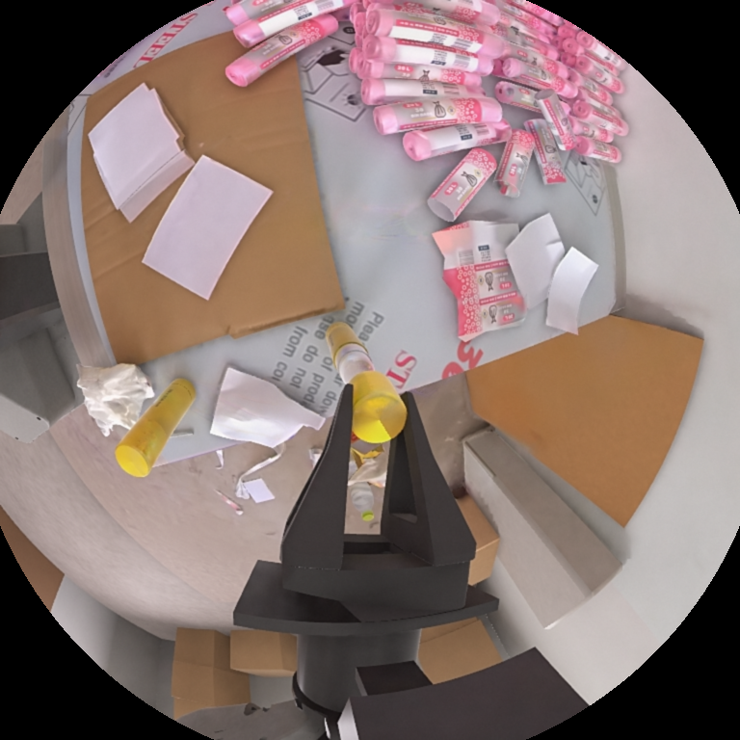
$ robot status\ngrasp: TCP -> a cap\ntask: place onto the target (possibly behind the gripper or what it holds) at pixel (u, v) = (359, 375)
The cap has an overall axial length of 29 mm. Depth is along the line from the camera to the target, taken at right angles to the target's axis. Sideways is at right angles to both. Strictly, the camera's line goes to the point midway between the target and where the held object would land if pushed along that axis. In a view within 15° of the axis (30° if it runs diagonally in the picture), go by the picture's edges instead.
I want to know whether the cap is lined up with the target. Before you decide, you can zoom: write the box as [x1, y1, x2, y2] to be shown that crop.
[310, 320, 420, 430]
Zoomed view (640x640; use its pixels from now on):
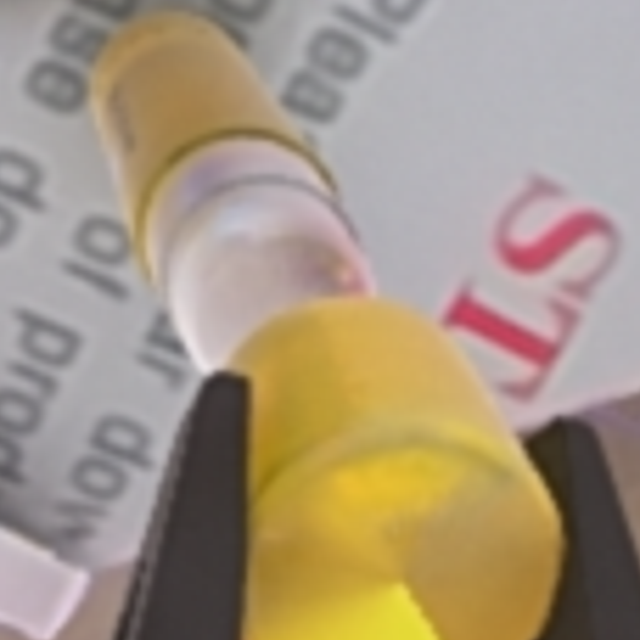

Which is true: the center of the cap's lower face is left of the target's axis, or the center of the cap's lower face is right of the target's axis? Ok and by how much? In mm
right, 0.5 mm

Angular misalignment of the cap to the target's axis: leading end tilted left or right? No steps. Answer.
right

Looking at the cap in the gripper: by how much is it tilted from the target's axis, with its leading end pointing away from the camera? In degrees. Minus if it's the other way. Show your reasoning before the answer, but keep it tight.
If it were straight, the cap would be seen about 29° from end-on
It's seen about 25° from end-on
Its rear end leans 29 - 25 = 4° toward the camera, so its leading end points away from the camera
So: 4

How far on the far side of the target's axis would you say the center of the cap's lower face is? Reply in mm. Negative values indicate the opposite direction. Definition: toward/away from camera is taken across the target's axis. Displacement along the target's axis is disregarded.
3.8
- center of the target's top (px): [286, 325]
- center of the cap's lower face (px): [345, 429]
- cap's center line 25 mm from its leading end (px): [393, 557]
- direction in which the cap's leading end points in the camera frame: [-0.15, -0.32, 0.94]
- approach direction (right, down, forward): [-0.22, -0.36, 0.91]
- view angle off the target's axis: 25°
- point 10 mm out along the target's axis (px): [307, 365]
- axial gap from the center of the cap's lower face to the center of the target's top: 17.6 mm
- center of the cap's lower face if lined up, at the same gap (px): [324, 398]
